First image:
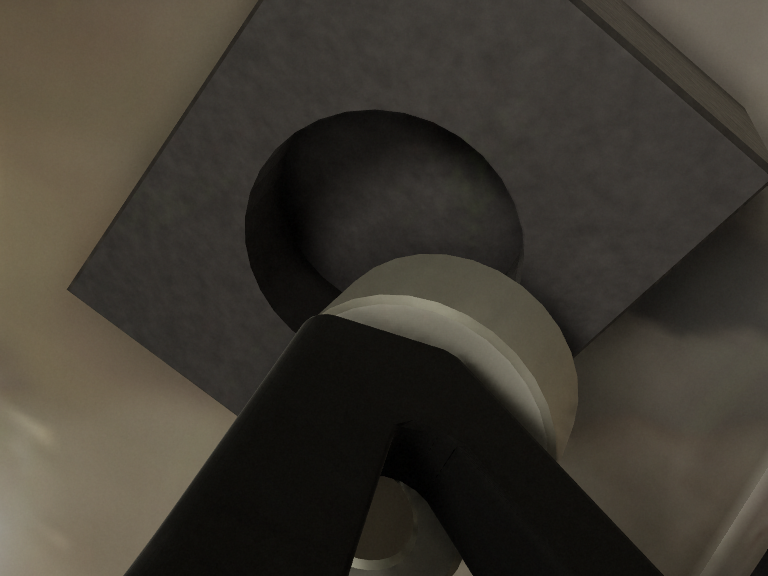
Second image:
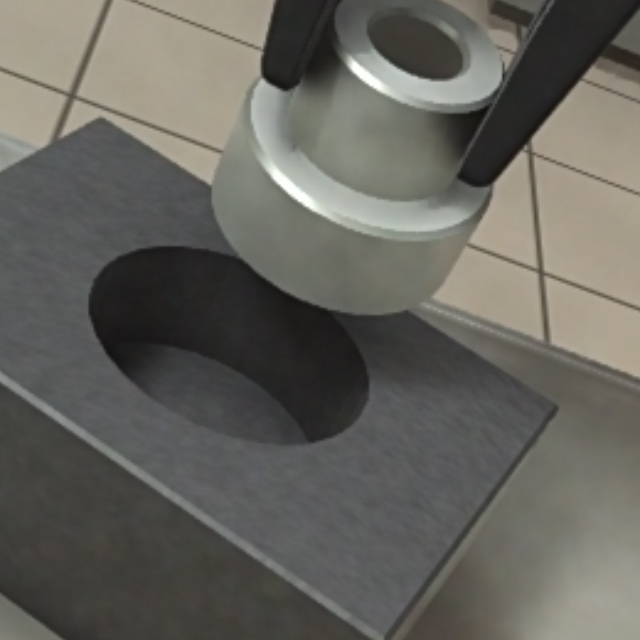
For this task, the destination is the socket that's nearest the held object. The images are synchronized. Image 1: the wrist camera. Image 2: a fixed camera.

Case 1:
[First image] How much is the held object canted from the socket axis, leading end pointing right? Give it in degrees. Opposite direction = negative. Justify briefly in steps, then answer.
Leading end at (444, 379)
10 mm back along its center line: (415, 423)
If it were straight, that would be at (430, 432)
The difference has a component of 17.7 px left
At about 9.93 px/mm, that's 17.7 / 9.93 = 1.8 mm
Its tail end leans asin(1.8 / 10) = 10° that way, so its leading end points right
Final answer: 10

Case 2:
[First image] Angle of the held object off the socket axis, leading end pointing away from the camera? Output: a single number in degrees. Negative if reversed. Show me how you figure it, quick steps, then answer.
Leading end at (444, 379)
10 mm back along its center line: (415, 423)
If it were straight, that would be at (430, 432)
The difference has a component of 1.9 px toward the camera
At about 8.03 px/mm, that's 1.9 / 8.03 = 0.2 mm
Its tail end leans asin(0.2 / 10) = 1° that way, so its leading end points away from the camera
Final answer: 1

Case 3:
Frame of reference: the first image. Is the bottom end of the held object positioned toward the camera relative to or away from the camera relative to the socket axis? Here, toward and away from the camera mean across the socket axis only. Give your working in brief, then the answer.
The first image: leading end at (444, 379), socket at (380, 249)
The second image: leading end at (333, 219), socket at (231, 339)
Let g be the gap along the axis, d the offset away from the first image's camera, and s the offset to the right in the first image
s ≈ 12.1 mm
In the first image it looks 9.8 mm out along the axis: 0.45 g + 0.88 d - 0.11 s = 9.8
In the second image it looks 17.6 mm out along the axis: 0.83 g + 0.06 d + 0.56 s = 17.6
Solving: g = 12.6 mm, d = 6.2 mm
Final answer: away
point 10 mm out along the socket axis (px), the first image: (362, 286)
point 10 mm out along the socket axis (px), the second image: (262, 271)
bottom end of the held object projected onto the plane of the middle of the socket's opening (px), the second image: (292, 302)
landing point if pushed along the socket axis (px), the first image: (458, 324)
